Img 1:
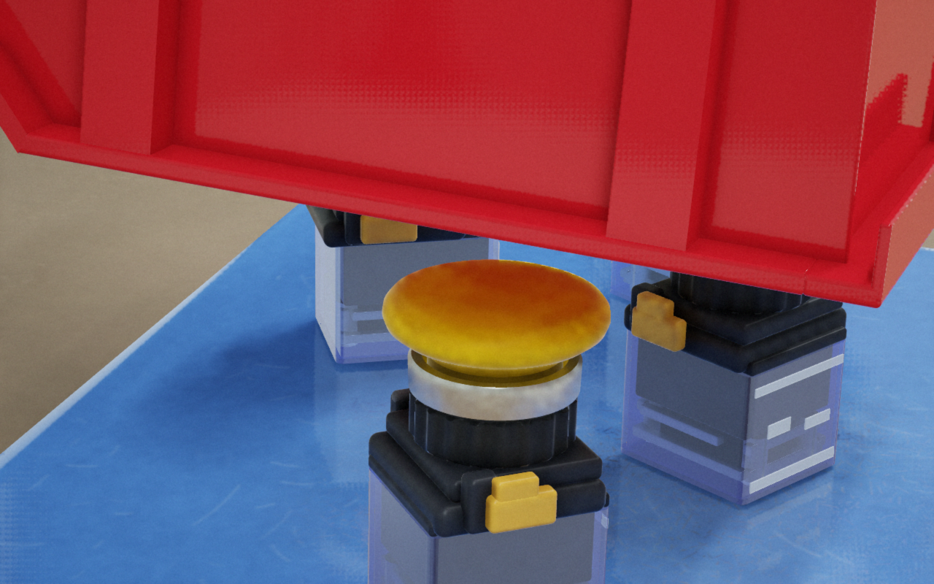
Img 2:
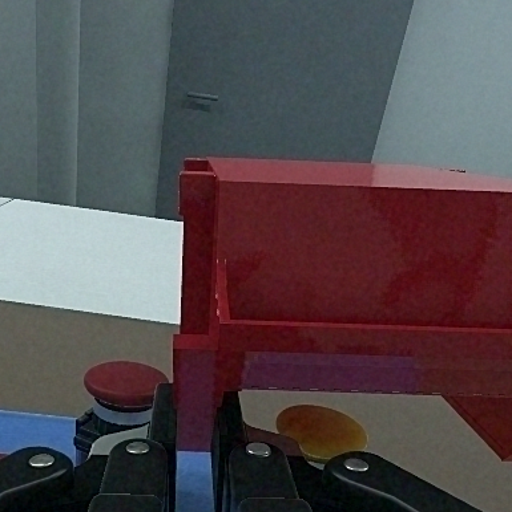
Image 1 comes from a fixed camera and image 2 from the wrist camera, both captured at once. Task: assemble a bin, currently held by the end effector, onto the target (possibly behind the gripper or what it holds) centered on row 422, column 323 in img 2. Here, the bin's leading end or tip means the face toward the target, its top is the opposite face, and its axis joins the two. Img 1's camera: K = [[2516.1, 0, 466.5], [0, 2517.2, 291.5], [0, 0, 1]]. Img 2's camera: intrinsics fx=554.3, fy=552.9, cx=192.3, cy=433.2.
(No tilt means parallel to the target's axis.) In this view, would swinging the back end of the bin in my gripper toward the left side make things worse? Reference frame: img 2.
Yes

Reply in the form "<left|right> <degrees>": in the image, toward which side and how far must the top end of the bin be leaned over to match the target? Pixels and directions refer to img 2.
right 6

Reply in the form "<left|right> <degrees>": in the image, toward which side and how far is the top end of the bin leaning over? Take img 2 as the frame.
left 6

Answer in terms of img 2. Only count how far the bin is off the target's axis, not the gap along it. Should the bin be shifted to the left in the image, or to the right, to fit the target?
It should be shifted to the right.

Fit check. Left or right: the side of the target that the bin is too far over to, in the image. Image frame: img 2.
Left

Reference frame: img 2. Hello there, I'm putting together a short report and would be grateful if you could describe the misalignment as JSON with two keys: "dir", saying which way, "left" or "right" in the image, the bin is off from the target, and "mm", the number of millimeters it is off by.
{"dir": "left", "mm": 9.7}
